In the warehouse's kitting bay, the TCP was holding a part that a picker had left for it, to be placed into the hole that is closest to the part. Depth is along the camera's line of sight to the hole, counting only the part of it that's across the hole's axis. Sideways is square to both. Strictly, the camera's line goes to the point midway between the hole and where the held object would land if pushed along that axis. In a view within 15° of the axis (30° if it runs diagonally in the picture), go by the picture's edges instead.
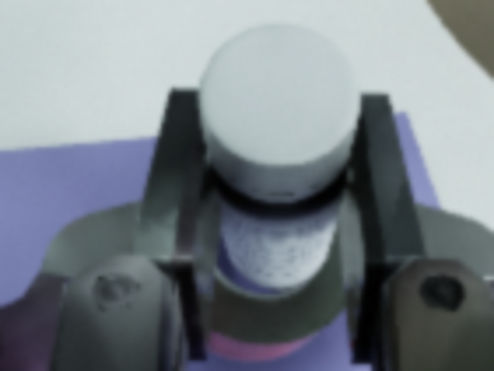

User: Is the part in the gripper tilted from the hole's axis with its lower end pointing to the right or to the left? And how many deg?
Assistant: right, 7°
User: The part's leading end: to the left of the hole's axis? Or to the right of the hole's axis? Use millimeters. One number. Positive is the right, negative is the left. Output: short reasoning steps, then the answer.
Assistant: Lower end at (277, 241), hole at (263, 240)
Gap along the axis ≈ 4.8 mm
Pushed straight in, it lands at (274, 248)
Its miss has a component of 13.5 px to the right
Scale that way ≈ 4.13 px/mm
Offset = 13.5 / 4.13 = 3.3 mm
So: 3.3
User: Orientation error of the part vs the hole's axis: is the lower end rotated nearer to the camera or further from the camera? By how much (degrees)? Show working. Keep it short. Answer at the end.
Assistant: Lower end at (277, 241)
50 mm back along its center line: (278, 167)
If it were straight, that would be at (333, 139)
The difference has a component of 46.4 px nearer to the camera
At about 5.08 px/mm, that's 46.4 / 5.08 = 9.1 mm
Its back end leans asin(9.1 / 50) = 10° that way, so its lower end points further from the camera
So: further, 10°
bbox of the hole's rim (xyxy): [208, 191, 316, 293]
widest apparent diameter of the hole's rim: 110 px
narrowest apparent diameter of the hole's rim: 100 px
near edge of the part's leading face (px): (256, 285)
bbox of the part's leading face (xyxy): [228, 194, 327, 290]
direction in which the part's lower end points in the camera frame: [-0.05, 0.45, 0.89]
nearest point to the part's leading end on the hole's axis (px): (266, 233)
